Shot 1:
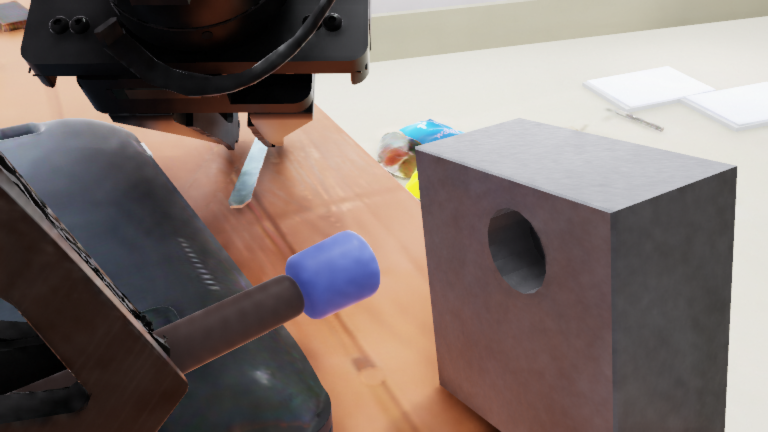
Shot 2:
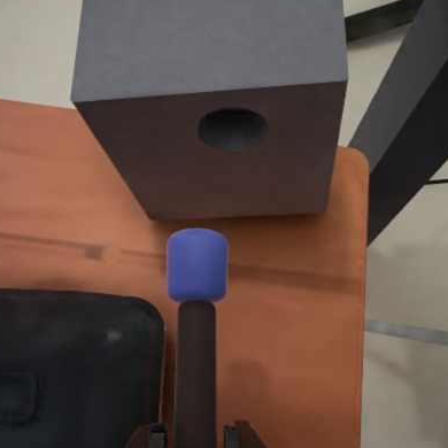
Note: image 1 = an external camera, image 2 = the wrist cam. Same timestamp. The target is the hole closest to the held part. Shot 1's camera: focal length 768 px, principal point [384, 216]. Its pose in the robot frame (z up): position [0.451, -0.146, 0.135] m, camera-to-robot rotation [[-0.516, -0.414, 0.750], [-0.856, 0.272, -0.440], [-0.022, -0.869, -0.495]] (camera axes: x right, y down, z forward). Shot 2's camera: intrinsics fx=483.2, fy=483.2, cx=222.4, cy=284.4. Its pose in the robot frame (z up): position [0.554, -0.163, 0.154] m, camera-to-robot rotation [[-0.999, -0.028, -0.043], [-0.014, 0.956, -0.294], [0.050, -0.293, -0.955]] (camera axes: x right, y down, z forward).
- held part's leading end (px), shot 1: [367, 258]
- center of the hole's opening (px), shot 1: [515, 251]
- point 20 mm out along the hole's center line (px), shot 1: [430, 282]
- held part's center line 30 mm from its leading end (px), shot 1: [216, 330]
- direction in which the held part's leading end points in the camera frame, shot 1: [0.84, -0.38, 0.39]
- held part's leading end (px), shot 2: [197, 233]
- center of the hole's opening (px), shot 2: [233, 130]
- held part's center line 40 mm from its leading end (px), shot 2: [195, 427]
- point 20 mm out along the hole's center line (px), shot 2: [232, 206]
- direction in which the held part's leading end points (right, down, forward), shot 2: [0.00, -0.98, 0.18]
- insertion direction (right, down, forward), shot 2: [0.01, -0.96, 0.29]
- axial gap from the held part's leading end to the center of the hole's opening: 29 mm
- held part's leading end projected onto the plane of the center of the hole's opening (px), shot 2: [201, 118]
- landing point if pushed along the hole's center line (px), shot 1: [492, 215]
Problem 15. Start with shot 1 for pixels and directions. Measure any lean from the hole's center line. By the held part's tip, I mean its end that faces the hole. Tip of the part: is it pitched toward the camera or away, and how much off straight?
Toward, 4°
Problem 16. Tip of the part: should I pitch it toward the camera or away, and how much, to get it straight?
Away, 4°
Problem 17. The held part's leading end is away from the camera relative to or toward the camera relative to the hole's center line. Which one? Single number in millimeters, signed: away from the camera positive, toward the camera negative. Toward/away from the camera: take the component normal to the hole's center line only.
3
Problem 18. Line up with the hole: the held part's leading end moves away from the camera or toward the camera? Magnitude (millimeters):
toward, 3 mm
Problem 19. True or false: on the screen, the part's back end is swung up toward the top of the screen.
False
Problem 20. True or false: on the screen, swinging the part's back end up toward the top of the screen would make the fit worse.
False
